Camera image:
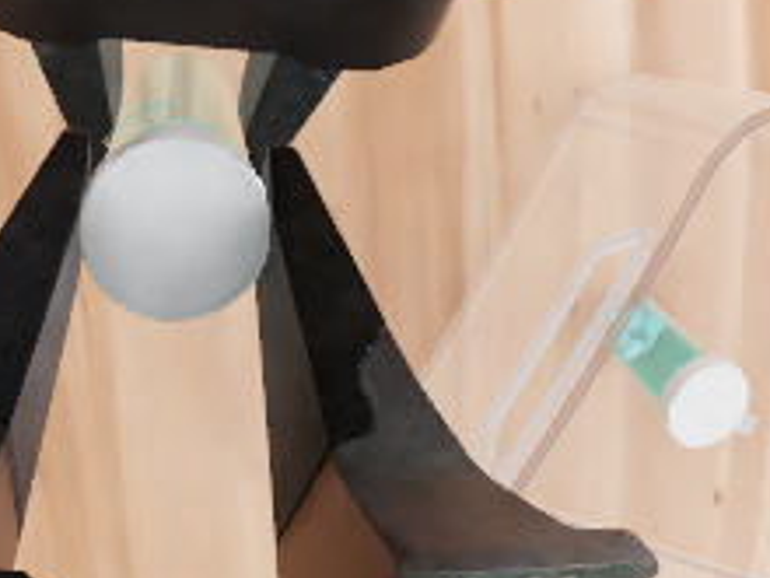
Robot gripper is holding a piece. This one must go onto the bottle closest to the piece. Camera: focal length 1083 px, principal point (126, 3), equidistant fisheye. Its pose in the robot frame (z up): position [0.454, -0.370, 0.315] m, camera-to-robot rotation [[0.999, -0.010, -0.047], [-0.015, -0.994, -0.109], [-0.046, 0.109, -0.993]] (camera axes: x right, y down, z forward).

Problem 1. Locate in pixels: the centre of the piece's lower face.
(174, 219)
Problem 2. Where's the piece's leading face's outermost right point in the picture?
(268, 218)
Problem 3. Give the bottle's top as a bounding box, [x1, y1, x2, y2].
[100, 117, 253, 263]
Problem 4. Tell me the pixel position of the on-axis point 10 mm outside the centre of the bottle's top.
(176, 211)
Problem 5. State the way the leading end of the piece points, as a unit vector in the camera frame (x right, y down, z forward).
[0.03, -0.06, 1.00]
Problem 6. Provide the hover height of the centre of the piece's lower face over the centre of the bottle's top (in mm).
8.5 mm
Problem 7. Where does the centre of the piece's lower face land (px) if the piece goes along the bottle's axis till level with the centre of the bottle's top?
(174, 202)
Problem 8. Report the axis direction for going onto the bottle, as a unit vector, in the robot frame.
[0.00, 0.00, -1.00]
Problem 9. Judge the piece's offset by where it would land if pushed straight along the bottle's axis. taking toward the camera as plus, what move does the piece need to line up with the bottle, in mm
+1.6 mm
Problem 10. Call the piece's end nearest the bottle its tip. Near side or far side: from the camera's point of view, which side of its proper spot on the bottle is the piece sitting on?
Far side
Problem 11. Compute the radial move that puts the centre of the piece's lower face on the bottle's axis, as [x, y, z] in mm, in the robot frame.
[0.3, 1.6, 0.0]
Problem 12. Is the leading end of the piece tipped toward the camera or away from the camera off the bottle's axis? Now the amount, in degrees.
away, 3 degrees
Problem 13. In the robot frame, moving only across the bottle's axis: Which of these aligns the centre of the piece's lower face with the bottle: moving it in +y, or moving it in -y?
+y
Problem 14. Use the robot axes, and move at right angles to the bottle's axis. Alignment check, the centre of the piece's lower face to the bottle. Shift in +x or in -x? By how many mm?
+x, 0.3 mm
